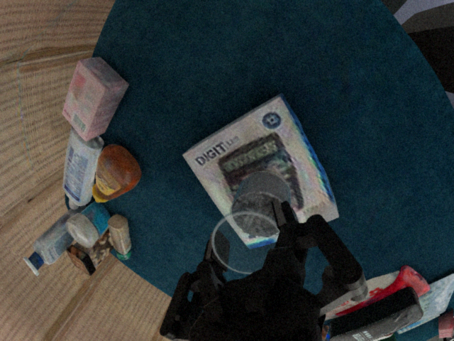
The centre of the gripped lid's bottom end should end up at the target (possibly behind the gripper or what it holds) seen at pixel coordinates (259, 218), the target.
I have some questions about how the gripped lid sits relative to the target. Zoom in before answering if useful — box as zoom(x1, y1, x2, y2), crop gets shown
zoom(170, 140, 310, 280)
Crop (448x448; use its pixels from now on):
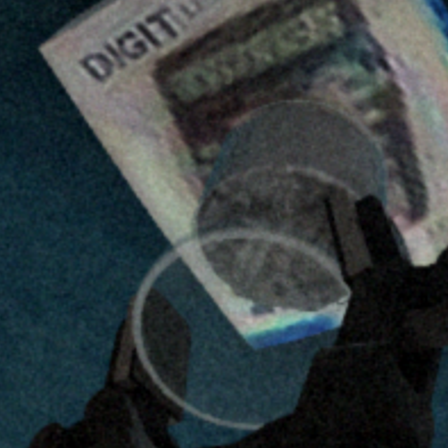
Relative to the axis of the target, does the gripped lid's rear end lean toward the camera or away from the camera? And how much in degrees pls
toward, 17°
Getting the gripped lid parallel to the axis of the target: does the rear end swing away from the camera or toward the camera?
away
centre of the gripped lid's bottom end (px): (251, 324)
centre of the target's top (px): (285, 250)
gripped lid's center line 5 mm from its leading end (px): (249, 334)
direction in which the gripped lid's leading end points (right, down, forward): [0.21, -0.20, 0.96]
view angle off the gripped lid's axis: 31°
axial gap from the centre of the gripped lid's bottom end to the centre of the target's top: 31.7 mm
